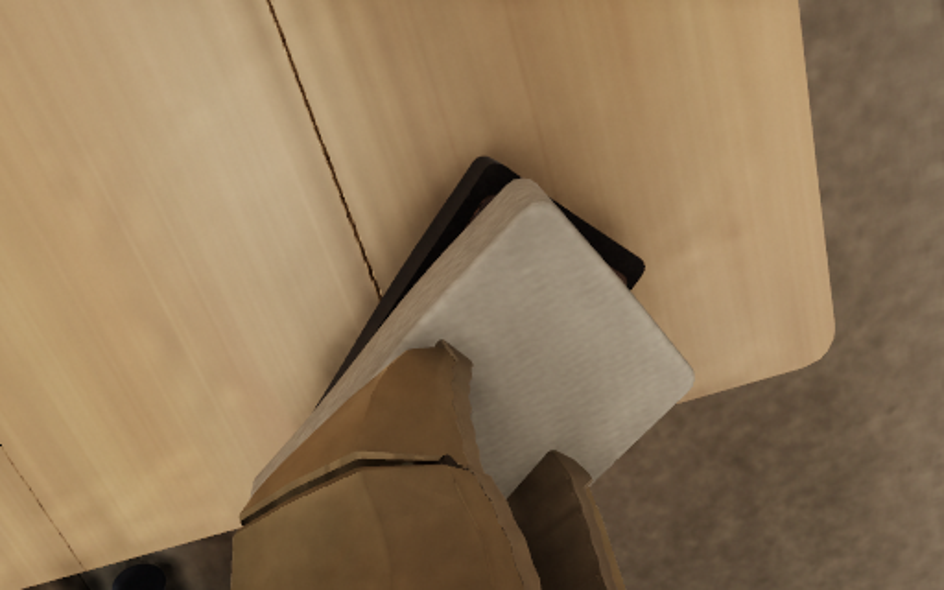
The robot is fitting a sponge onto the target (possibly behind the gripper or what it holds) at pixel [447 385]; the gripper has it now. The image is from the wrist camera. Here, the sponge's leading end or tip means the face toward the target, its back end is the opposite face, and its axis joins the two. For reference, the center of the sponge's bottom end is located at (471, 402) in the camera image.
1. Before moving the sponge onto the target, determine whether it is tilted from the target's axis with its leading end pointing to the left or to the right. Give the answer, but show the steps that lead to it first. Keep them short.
Leading end at (471, 402)
20 mm back along its center line: (484, 450)
If it were straight, that would be at (473, 442)
The difference has a component of 11.1 px to the right
At about 3.9 px/mm, that's 11.1 / 3.9 = 2.8 mm
Its back end leans asin(2.8 / 20) = 8° that way, so its leading end points to the left
So: left
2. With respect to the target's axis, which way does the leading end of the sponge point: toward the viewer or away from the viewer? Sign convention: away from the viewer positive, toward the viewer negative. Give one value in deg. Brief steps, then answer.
If it were straight, the sponge would be seen about 30° from end-on
It's seen about 38° from end-on
Its back end leans 38 - 30 = 8° away from the viewer, so its leading end points toward the viewer
So: -8
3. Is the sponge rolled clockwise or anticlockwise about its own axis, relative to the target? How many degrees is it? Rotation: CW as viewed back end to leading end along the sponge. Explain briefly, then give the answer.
Across its leading end, its midline runs from (353, 532) to (613, 248)
Matched to the target, that would run from (369, 538) to (597, 236)
So it's rolled about 6° clockwise
So: clockwise, 6°
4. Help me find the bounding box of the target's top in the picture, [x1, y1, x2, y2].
[294, 166, 621, 554]
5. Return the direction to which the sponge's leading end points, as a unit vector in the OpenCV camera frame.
[-0.16, -0.45, 0.88]
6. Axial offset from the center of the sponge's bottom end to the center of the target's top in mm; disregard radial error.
13.0 mm
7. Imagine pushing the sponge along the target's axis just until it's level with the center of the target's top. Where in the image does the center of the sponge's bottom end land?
(470, 381)
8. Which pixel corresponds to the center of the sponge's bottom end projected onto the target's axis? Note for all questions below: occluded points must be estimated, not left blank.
(447, 407)
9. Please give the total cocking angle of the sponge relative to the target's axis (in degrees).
11°
